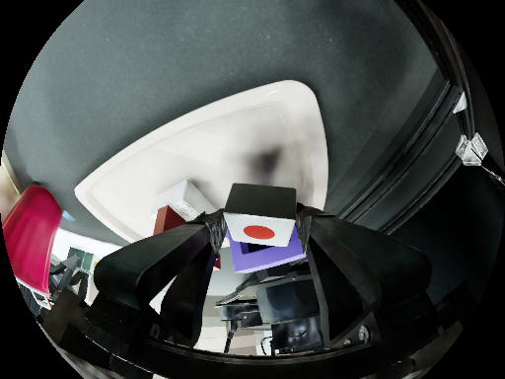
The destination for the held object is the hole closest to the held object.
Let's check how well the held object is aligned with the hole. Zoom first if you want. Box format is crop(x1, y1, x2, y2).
crop(210, 170, 310, 270)
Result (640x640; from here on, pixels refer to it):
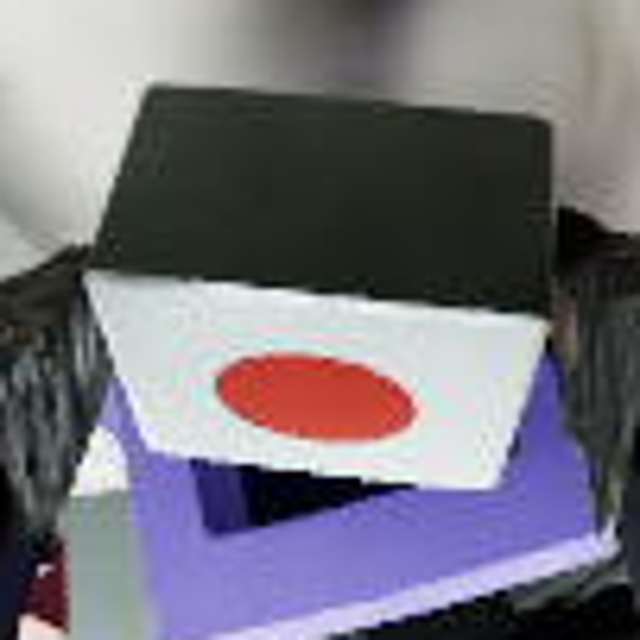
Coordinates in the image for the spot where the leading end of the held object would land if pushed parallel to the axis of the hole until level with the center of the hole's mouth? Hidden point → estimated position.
(354, 415)
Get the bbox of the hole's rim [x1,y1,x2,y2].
[172, 285, 520, 542]
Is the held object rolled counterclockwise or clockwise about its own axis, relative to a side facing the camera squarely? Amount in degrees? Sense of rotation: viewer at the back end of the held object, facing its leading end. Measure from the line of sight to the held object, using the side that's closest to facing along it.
11.1° clockwise
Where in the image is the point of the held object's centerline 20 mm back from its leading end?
(326, 295)
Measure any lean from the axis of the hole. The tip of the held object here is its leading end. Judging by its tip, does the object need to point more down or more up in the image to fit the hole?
up
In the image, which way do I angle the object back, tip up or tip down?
Tip up
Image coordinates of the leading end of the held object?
(331, 391)
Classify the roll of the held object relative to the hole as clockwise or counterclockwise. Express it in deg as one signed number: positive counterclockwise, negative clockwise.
-20.4
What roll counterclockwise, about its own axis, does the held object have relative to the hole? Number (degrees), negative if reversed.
-20.4
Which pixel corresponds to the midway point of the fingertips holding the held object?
(335, 262)
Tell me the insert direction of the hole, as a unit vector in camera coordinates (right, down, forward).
[0.27, 0.45, 0.85]
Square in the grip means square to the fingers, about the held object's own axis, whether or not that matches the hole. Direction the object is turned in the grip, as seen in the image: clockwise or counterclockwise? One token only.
clockwise
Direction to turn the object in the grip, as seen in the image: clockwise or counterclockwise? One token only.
counterclockwise
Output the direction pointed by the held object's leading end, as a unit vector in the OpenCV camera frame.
[0.07, 0.65, 0.76]
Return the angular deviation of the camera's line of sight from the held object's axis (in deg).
27.0
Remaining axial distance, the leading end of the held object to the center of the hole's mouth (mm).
Hard to tell from this far: about 1 to 16 mm. A closer look would settle it.
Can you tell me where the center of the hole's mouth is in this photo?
(338, 415)
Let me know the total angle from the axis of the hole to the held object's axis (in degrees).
17.1
